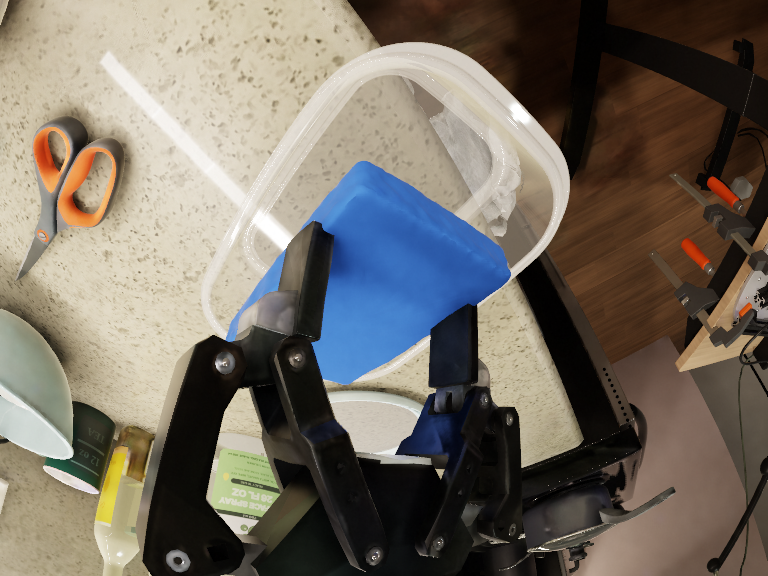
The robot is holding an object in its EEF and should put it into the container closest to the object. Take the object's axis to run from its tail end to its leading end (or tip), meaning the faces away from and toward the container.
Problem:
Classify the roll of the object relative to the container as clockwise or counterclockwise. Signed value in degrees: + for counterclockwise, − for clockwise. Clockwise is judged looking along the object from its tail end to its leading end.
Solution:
0
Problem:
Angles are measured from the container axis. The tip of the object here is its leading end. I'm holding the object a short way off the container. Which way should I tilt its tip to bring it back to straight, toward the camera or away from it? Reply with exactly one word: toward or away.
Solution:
away
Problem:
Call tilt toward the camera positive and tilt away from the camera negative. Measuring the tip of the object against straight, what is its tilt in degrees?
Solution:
+8°
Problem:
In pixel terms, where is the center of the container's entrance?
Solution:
(369, 270)
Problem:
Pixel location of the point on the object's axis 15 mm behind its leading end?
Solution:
(352, 316)
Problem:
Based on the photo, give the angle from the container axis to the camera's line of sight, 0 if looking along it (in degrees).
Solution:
40°
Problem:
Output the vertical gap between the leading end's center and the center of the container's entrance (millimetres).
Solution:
12.8 mm
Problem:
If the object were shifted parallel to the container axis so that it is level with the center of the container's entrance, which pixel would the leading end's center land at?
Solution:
(351, 270)
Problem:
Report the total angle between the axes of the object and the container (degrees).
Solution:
8°
